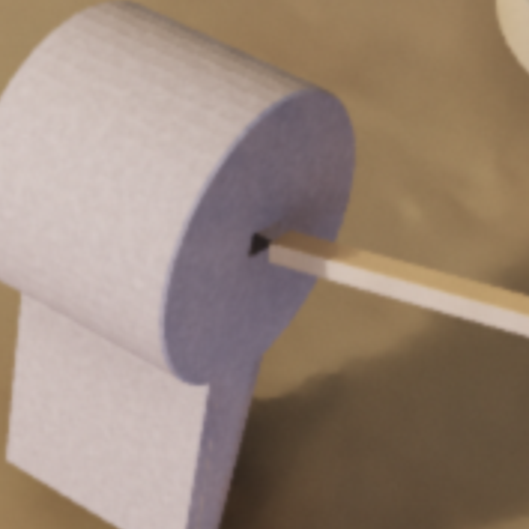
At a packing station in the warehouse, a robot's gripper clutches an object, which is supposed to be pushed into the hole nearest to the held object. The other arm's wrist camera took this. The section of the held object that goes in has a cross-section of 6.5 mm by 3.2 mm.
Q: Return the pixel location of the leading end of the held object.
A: (280, 246)
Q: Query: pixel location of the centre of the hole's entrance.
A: (264, 238)
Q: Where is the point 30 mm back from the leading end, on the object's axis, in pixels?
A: (460, 295)
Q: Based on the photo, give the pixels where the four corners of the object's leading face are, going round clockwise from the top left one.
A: (268, 243), (291, 229), (291, 249), (268, 263)
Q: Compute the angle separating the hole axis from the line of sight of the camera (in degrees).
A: 64 deg
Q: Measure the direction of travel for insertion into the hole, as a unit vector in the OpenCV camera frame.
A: [-0.83, -0.34, 0.44]
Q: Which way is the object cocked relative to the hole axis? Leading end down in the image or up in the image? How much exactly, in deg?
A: down, 10 deg
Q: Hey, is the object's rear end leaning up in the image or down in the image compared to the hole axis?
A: up
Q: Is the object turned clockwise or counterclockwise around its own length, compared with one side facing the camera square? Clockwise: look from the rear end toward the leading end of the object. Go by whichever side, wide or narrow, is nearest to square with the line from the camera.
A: counterclockwise
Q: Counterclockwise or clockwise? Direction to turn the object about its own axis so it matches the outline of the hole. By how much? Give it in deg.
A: Unclear from this view: probably between 27 deg clockwise and 5 deg counterclockwise. A closer look or another angle would help.
